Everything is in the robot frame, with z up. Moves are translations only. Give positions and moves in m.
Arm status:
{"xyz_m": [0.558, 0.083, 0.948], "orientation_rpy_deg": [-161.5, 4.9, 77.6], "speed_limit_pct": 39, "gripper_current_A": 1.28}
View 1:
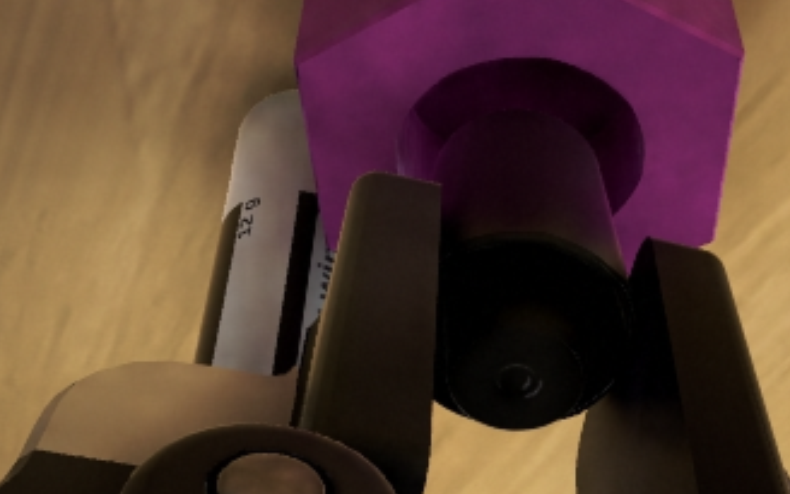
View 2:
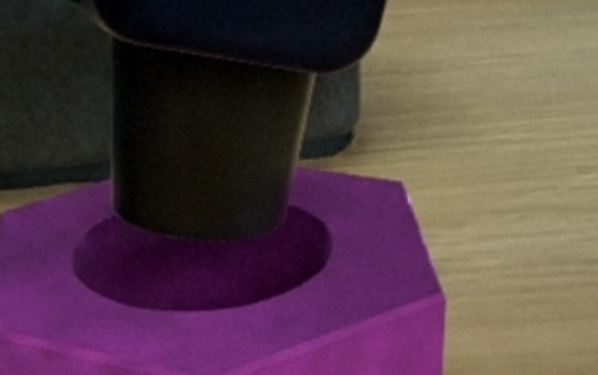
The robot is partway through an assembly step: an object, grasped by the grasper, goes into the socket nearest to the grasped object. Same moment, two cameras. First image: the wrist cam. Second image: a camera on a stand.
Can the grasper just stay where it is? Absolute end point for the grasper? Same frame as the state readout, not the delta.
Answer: [0.558, 0.083, 0.948]
